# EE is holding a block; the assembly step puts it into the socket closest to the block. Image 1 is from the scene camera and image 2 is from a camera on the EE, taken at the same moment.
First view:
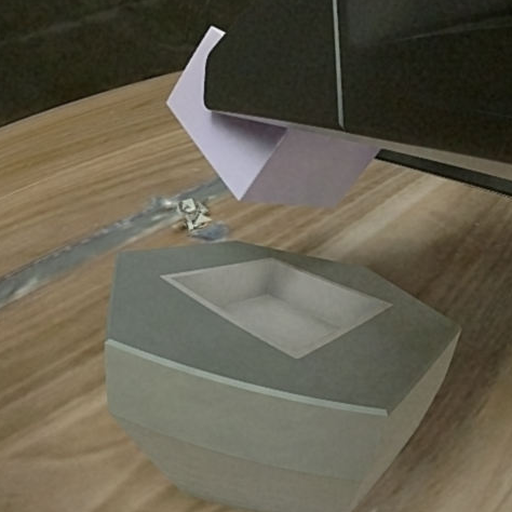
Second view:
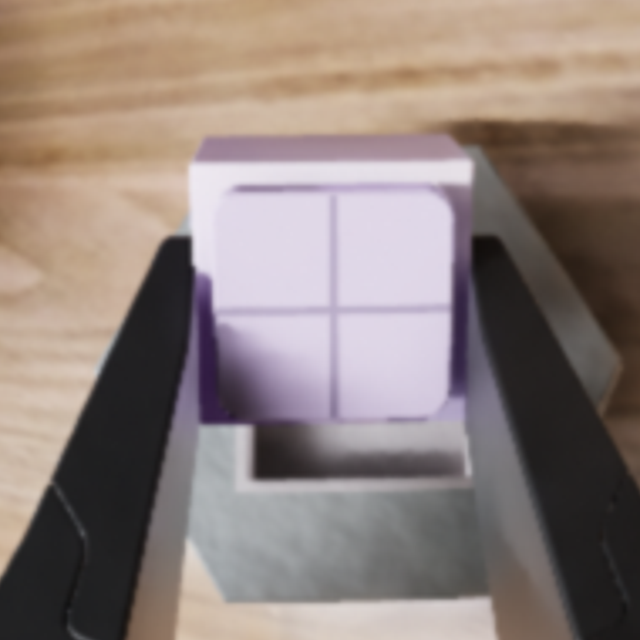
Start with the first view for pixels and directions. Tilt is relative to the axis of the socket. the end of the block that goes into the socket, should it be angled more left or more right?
right
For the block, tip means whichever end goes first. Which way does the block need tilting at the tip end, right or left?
Right
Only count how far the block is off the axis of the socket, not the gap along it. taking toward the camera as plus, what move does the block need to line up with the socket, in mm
+4.8 mm
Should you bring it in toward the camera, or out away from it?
In toward the camera
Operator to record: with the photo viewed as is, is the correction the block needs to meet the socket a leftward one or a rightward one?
Rightward
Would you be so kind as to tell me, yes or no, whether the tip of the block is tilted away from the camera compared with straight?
Yes
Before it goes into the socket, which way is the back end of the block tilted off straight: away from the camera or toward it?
The back end is tilted 17° toward the camera.
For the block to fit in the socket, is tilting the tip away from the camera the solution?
No
